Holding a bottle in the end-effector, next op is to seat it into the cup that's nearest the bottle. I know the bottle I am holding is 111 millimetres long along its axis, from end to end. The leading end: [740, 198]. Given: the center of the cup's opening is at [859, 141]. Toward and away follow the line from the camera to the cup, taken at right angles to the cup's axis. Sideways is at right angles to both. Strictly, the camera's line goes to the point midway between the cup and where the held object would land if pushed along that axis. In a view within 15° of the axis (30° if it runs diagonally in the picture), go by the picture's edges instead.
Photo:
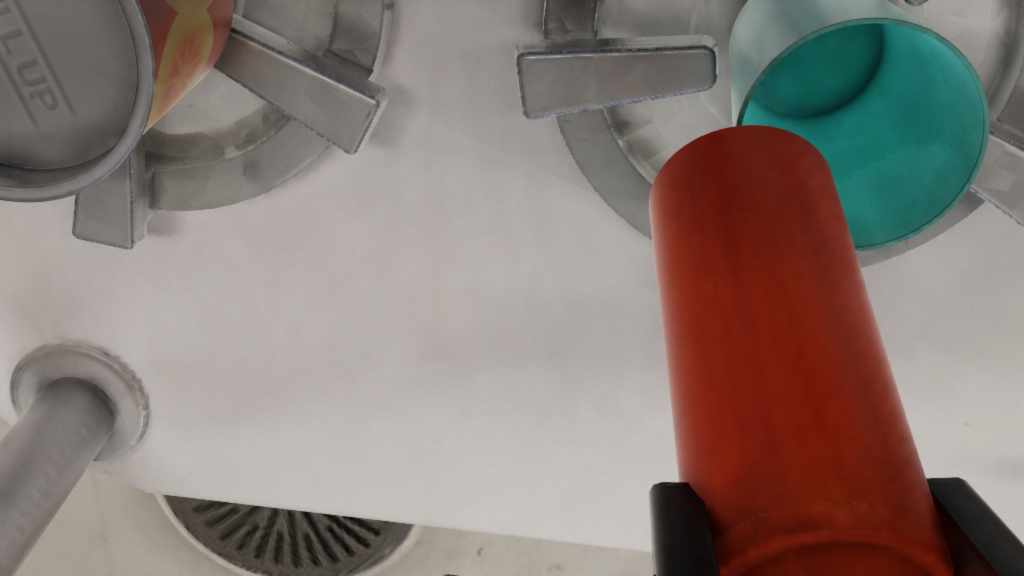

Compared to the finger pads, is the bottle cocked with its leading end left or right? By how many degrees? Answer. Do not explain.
1.1 degrees left

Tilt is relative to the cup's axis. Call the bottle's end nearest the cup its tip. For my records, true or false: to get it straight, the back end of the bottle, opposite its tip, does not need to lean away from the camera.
True

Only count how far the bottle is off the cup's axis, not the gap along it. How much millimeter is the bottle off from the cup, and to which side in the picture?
24 mm to the left

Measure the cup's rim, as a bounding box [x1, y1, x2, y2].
[740, 23, 983, 247]

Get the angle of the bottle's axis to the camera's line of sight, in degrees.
40.8

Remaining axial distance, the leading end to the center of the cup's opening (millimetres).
9 mm

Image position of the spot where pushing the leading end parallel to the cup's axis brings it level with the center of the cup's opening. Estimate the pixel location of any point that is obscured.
[735, 179]

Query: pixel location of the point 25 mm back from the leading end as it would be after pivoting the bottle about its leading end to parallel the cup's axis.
[754, 257]

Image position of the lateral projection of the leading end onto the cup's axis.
[869, 159]
